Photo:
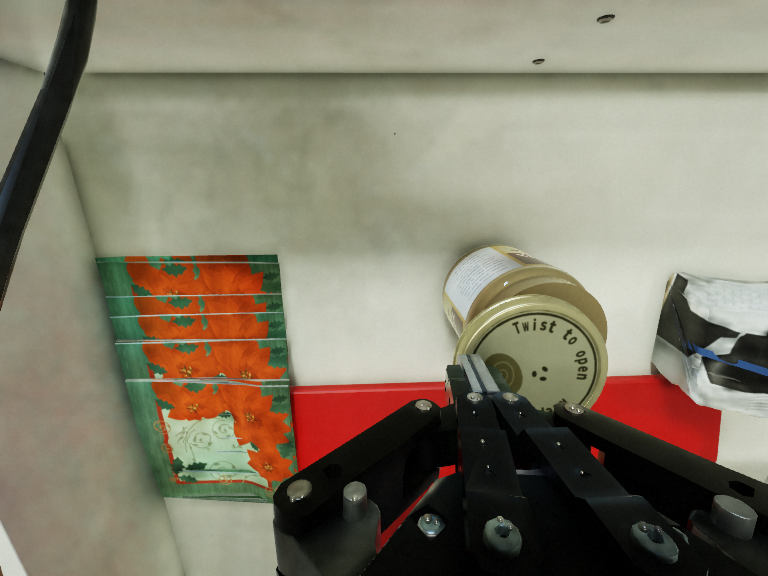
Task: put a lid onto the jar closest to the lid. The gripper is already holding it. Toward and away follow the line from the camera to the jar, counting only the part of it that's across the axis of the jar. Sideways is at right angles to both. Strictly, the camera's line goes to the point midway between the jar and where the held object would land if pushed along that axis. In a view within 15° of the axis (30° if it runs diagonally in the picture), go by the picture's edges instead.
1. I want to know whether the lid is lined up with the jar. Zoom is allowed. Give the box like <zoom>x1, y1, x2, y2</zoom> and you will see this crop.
<zoom>290, 170, 630, 510</zoom>
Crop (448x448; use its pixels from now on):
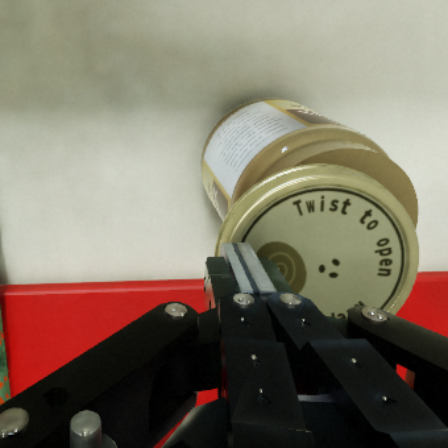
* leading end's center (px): (310, 256)
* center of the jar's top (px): (335, 228)
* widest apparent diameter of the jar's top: 174 px
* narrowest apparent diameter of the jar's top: 142 px
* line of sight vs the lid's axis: 32.5 degrees
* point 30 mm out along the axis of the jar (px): (381, 270)
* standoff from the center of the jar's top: 8 mm
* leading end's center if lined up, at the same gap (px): (346, 237)
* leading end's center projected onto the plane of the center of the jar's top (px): (301, 245)

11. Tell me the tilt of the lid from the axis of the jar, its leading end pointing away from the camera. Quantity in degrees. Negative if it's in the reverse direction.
6.6

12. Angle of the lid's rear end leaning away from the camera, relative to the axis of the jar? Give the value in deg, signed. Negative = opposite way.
-6.6

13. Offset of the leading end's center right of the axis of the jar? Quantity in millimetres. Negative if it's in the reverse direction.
-14

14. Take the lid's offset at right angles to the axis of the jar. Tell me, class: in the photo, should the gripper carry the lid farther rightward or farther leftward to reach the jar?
It should carry it farther rightward.
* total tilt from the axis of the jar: 6.6 degrees
